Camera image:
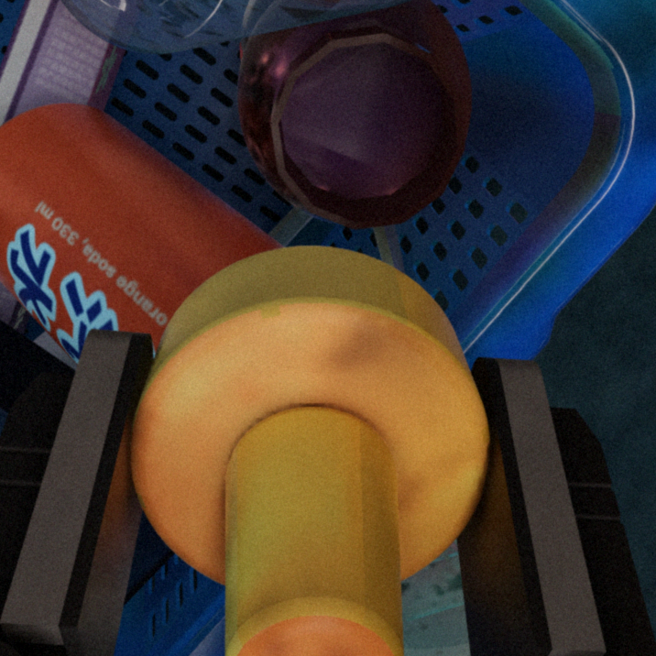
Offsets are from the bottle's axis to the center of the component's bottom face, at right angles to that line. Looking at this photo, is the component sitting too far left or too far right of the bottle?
It's sitting too far left.
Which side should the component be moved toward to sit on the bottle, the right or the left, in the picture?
right
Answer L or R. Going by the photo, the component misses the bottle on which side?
L
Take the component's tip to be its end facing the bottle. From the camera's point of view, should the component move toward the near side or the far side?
Toward the near side.
